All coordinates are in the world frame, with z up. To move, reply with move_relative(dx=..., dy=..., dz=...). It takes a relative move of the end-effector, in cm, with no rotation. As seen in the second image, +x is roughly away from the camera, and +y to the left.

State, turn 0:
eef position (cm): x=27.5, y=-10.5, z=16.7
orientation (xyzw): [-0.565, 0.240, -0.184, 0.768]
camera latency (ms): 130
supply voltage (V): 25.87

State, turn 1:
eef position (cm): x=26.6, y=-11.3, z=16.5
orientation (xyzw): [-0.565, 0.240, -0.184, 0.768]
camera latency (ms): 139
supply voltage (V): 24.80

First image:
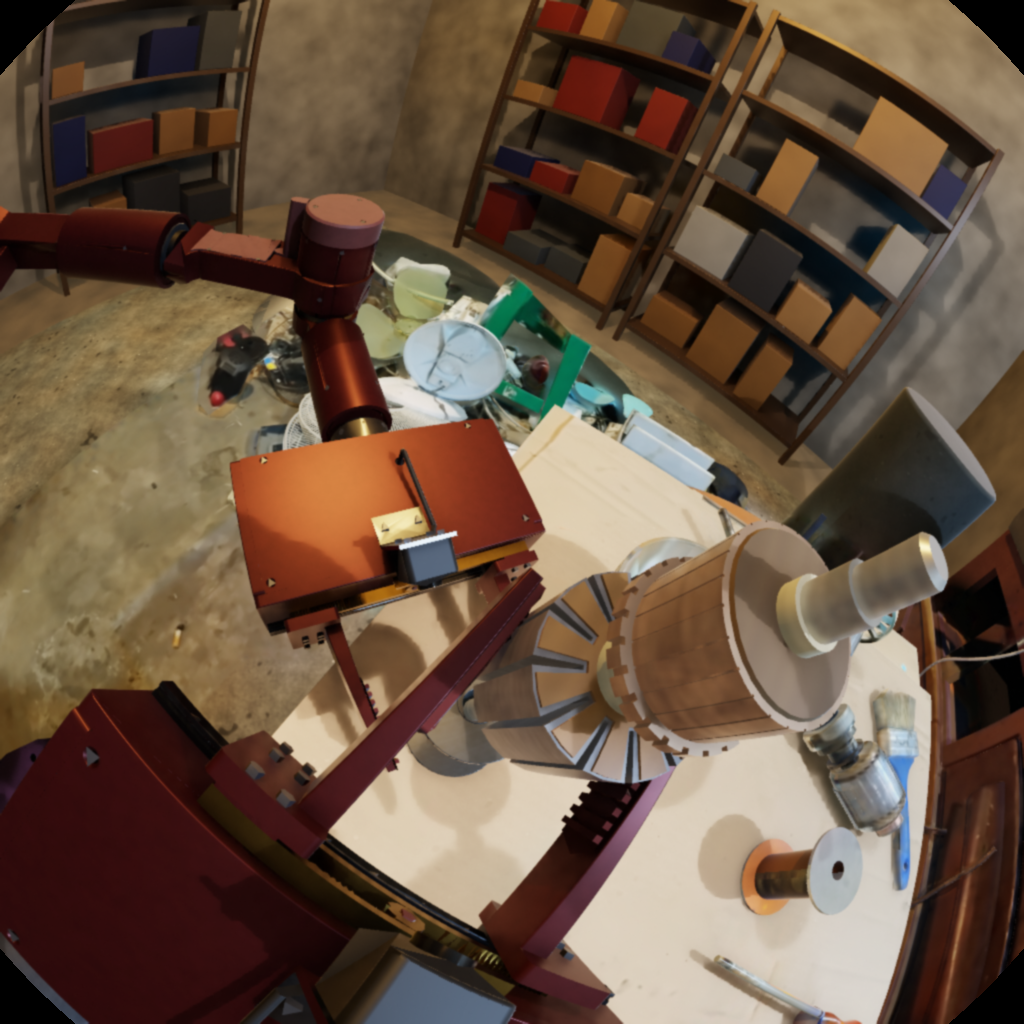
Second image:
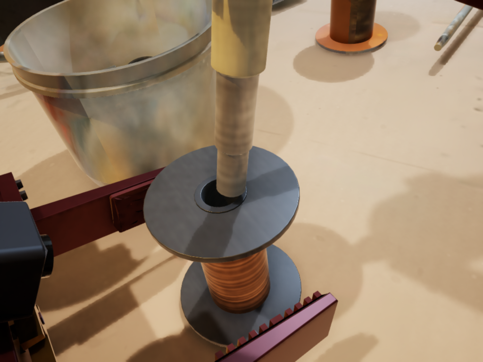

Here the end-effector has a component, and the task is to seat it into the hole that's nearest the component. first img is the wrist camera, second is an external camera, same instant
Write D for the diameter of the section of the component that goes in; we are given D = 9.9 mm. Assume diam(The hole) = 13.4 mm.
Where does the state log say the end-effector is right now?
x=26.6, y=-11.3, z=16.5

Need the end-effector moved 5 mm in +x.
move_relative(dx=0.5, dy=0.0, dz=0.0)
